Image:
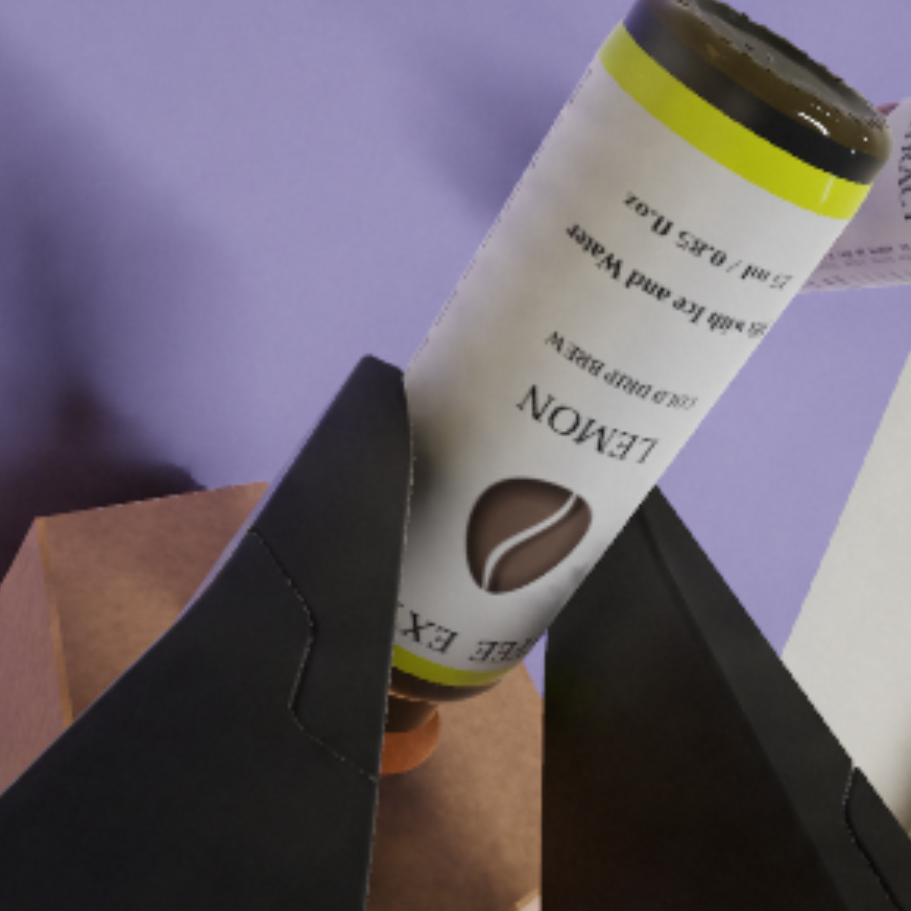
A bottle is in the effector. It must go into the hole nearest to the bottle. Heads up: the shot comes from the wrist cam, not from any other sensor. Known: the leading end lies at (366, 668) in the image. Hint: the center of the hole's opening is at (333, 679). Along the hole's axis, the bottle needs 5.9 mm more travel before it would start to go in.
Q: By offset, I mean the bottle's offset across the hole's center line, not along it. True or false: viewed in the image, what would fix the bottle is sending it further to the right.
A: False
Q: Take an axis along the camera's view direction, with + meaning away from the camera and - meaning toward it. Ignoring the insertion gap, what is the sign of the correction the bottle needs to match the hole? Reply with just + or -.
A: +
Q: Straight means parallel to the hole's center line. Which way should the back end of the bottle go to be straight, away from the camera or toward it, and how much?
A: Away from the camera, 5 degrees.
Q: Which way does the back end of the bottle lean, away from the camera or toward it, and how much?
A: Toward the camera, 5 degrees.
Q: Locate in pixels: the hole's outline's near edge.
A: (290, 743)
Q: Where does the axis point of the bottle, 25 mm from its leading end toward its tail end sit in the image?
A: (490, 482)
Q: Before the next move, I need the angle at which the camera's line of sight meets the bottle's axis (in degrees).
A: 52
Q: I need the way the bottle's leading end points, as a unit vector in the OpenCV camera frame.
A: [-0.49, 0.76, 0.42]
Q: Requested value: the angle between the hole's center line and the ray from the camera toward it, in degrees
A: 56
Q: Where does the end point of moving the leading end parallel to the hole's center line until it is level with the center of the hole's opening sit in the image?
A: (337, 710)
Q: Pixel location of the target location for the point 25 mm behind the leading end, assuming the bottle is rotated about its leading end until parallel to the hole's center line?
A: (495, 473)
